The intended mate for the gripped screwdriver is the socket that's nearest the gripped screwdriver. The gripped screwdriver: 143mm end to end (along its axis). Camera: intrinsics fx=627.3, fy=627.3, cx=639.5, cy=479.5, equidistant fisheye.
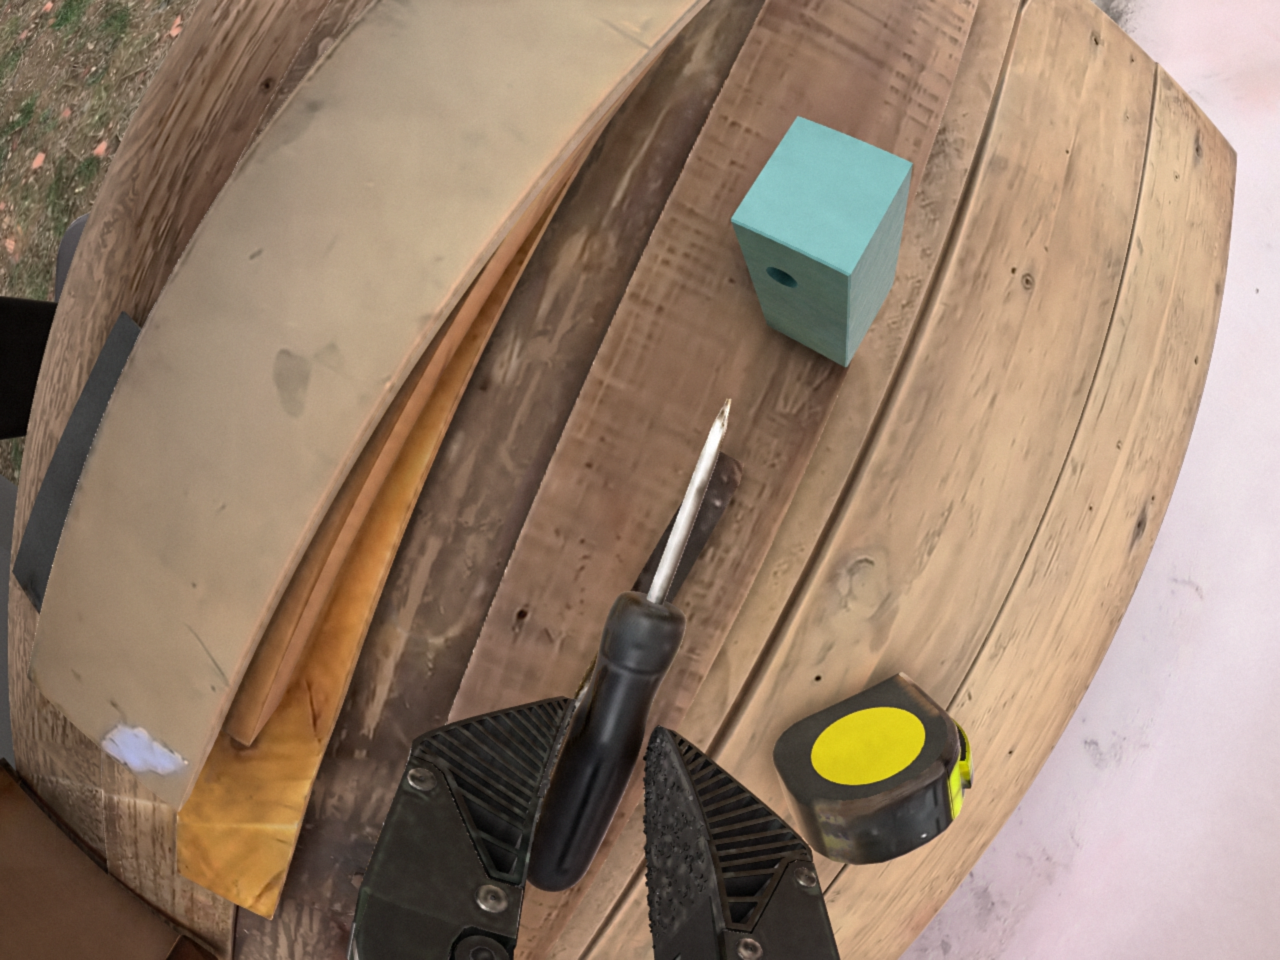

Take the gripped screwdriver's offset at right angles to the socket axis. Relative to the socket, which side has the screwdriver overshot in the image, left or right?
Right

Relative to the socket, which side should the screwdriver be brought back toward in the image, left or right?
Left

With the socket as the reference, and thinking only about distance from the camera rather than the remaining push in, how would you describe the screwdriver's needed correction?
Further from the camera

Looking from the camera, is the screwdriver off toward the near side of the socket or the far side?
Near side

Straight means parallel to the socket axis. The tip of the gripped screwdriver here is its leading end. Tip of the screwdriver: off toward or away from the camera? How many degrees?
Away, 3°

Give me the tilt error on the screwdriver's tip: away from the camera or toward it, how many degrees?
Away from the camera, 3°

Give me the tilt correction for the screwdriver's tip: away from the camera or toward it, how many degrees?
Toward the camera, 3°

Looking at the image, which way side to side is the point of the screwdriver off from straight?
Left

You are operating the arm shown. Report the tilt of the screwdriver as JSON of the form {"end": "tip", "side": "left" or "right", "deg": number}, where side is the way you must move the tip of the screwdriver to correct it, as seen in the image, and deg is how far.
{"end": "tip", "side": "right", "deg": 11}
